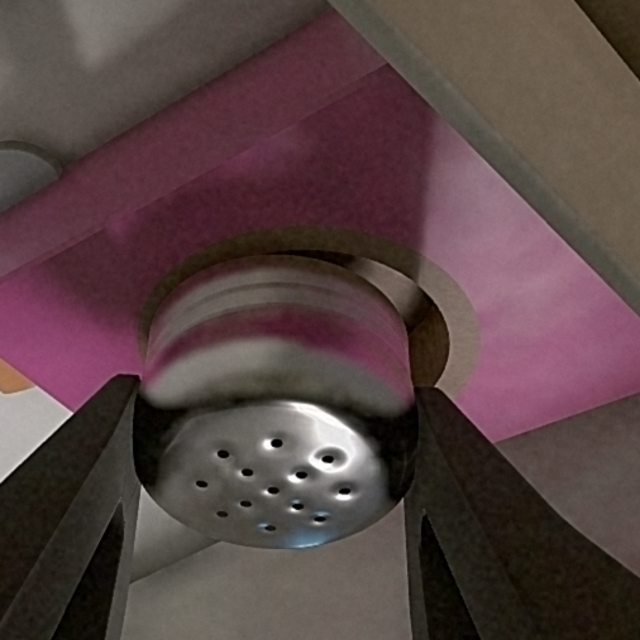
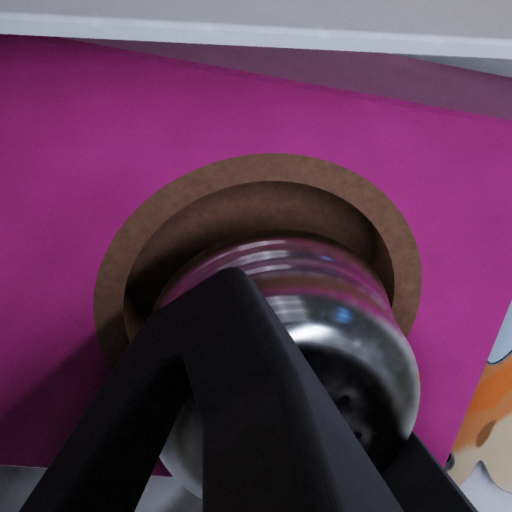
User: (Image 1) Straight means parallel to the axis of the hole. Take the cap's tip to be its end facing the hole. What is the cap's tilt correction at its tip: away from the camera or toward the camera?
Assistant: The tip needs 2° toward the camera.

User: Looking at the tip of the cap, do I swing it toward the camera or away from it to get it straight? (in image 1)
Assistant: Toward

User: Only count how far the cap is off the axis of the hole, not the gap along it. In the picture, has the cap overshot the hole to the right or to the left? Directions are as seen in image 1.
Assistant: It has overshot to the left.

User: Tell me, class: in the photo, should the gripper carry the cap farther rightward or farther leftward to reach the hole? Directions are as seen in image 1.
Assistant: It should carry it farther rightward.

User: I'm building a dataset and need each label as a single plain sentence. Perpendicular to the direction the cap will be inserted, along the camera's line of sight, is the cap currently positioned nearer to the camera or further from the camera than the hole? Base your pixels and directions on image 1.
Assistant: It is positioned nearer to the camera.
